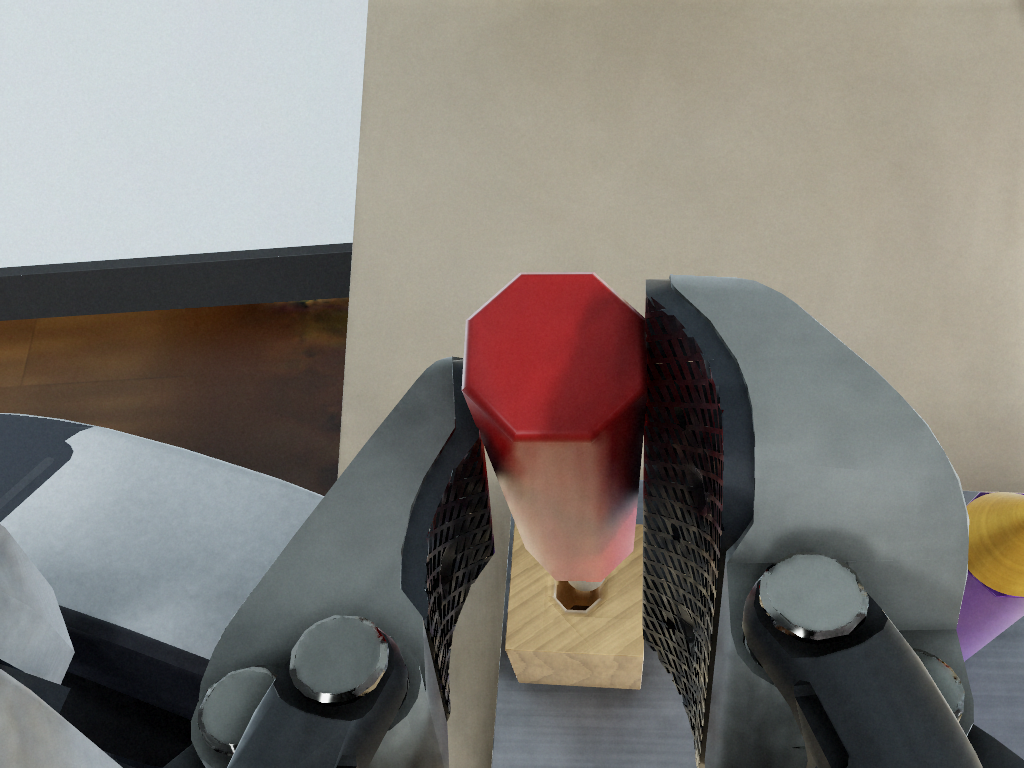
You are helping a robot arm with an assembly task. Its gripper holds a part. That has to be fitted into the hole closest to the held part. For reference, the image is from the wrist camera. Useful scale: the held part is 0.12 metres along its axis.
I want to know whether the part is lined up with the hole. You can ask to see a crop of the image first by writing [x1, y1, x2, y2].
[460, 480, 680, 700]
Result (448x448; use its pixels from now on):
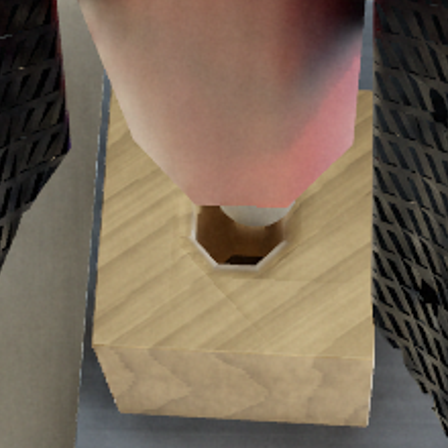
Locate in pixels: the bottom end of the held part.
[256, 185]
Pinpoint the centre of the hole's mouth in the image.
[237, 214]
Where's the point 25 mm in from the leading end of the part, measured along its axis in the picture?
[249, 135]
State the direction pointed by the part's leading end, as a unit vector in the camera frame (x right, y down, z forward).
[0.09, 0.35, 0.93]
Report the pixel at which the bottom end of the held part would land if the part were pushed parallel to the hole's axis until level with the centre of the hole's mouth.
[260, 235]
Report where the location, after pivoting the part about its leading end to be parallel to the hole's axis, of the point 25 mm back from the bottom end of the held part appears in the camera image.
[248, 100]
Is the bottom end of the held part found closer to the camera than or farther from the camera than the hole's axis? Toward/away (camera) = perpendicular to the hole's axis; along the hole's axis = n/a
closer
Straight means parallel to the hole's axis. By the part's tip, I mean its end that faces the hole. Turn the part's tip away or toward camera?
toward
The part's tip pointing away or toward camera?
away
